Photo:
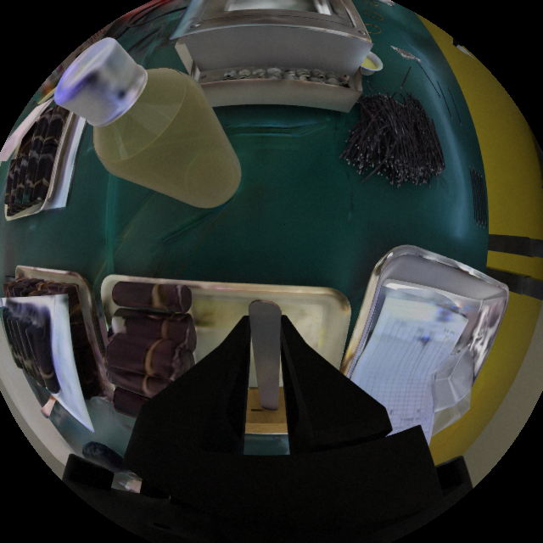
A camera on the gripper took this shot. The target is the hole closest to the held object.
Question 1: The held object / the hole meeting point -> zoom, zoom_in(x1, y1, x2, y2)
zoom_in(210, 340, 310, 440)
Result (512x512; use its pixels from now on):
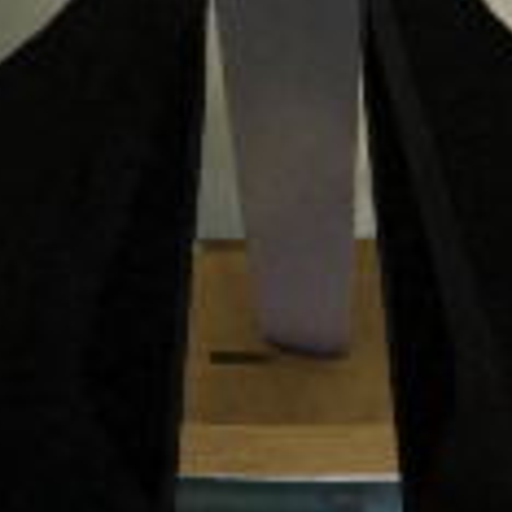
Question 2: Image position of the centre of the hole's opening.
[256, 358]
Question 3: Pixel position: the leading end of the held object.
[305, 355]
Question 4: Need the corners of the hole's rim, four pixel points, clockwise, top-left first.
[209, 352], [303, 353], [303, 363], [209, 362]
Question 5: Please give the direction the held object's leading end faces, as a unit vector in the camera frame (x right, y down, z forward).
[0.01, 0.86, 0.52]
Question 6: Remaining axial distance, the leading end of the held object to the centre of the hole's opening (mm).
1.2 mm
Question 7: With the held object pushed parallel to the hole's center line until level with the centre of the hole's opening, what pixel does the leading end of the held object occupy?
[305, 357]
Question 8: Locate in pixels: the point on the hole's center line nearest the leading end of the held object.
[255, 355]
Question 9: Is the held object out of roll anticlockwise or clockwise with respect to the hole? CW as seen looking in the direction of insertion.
clockwise
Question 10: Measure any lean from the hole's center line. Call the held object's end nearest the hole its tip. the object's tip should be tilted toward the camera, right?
yes
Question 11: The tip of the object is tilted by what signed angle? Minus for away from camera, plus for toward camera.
-5.5°
